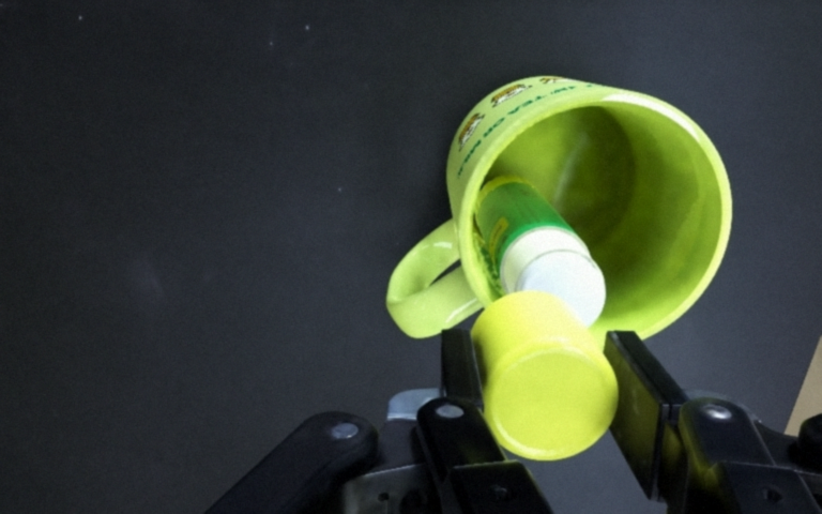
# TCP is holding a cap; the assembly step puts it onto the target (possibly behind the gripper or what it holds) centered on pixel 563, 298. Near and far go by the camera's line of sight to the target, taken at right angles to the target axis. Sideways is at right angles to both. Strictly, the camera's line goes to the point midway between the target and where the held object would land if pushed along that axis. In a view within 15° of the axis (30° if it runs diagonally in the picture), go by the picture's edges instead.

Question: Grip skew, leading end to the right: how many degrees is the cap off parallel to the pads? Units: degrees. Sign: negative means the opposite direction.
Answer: 0
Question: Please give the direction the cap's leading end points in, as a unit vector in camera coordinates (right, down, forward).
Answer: [-0.01, -0.29, 0.96]
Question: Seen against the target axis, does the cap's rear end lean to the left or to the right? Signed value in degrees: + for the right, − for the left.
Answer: 1
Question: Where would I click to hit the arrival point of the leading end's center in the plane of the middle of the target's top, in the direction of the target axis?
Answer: (514, 312)
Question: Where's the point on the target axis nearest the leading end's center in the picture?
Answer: (582, 331)
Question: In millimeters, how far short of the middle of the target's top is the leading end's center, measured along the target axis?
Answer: 23 mm
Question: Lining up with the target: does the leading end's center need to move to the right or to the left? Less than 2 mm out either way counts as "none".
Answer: Right
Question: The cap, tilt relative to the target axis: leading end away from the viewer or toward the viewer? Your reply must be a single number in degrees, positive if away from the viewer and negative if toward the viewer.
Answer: 1
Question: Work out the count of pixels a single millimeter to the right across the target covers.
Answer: 3.5
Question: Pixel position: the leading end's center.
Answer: (527, 346)
